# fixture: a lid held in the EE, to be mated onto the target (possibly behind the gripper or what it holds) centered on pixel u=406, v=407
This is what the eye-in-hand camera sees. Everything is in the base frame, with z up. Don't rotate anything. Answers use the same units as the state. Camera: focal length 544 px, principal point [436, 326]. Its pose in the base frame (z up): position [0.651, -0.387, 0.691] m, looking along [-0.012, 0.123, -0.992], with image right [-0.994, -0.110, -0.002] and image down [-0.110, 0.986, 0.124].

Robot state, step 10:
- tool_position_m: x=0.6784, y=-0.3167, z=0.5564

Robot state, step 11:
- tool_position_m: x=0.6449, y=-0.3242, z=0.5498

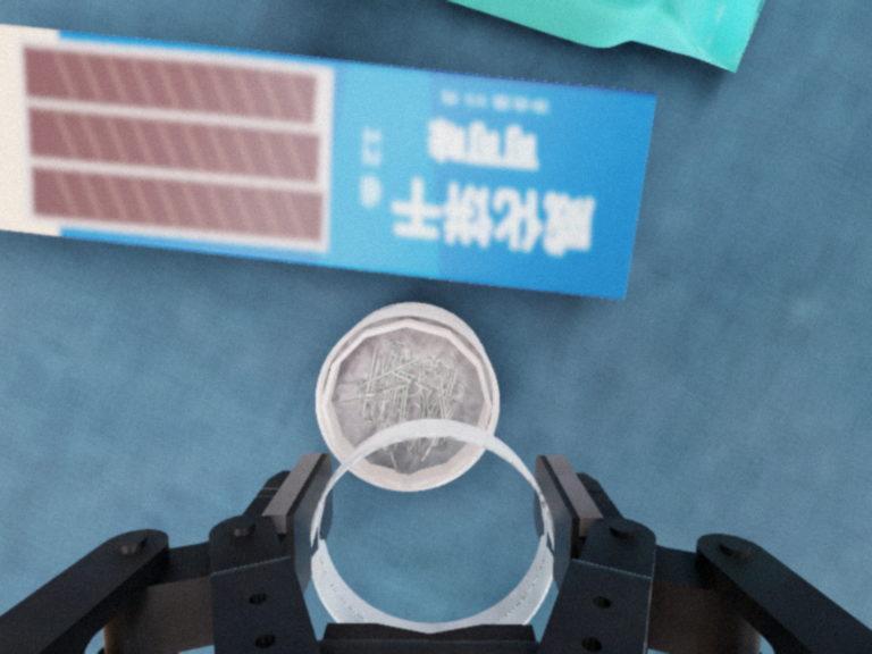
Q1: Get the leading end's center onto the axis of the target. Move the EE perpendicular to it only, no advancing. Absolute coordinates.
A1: x=0.6554, y=-0.3478, z=0.5498
